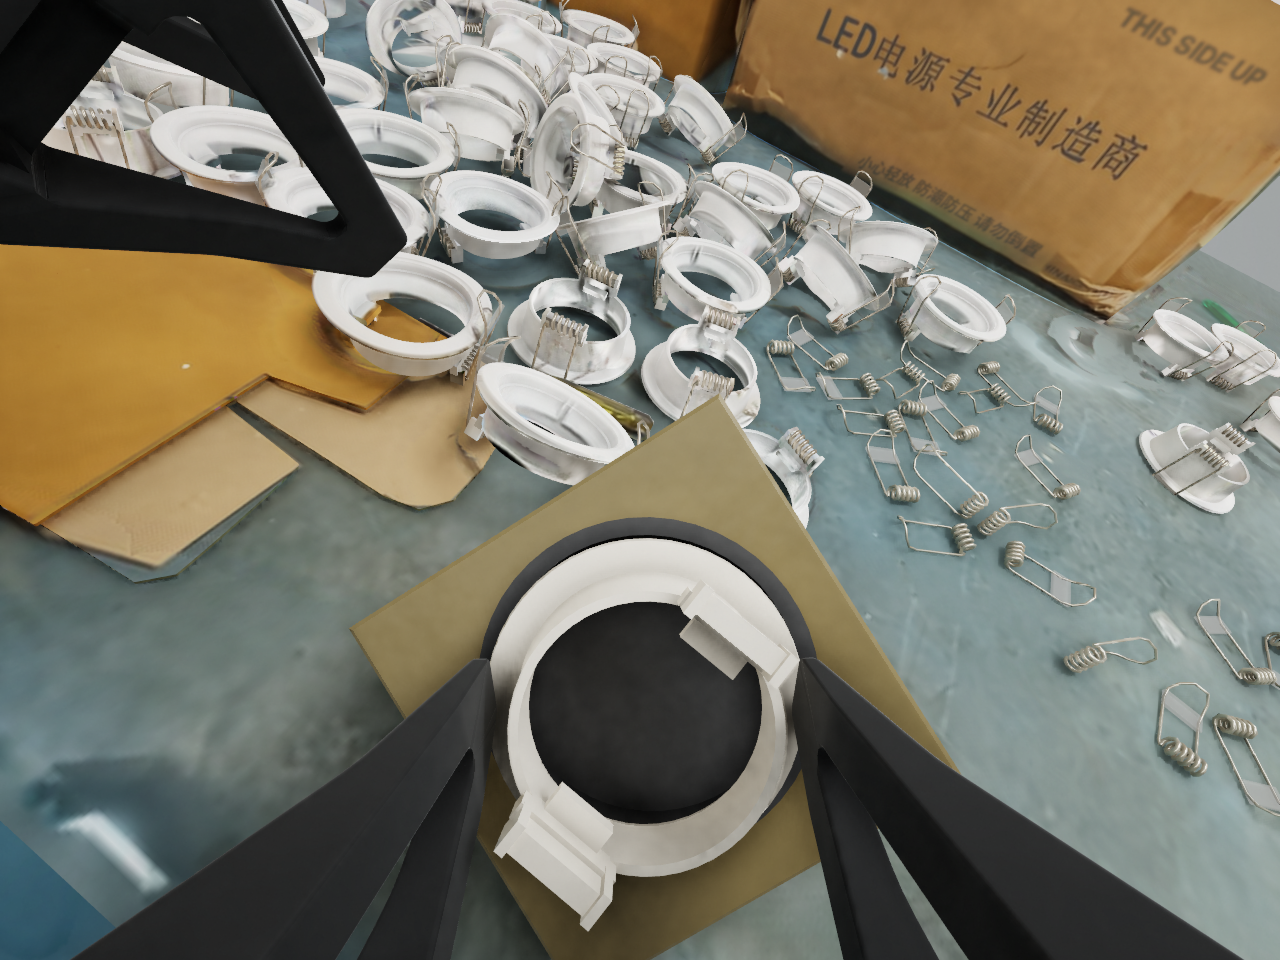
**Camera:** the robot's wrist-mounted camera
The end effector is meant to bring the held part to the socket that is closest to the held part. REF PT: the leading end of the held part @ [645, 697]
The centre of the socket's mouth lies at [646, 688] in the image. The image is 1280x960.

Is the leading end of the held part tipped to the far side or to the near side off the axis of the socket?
Far side
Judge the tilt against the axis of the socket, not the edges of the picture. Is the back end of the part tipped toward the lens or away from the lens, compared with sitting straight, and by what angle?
Toward the lens, 5°
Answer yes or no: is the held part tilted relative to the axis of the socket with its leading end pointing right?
No
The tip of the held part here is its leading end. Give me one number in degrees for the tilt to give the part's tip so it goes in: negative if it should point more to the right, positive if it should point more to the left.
-3°
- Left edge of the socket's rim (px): [495, 666]
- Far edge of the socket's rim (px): [627, 839]
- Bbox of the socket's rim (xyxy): [495, 535, 801, 840]
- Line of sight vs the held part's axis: 17°
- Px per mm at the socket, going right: 4.9
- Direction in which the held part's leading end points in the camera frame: [-0.01, 0.06, 1.00]
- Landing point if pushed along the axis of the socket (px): [646, 688]
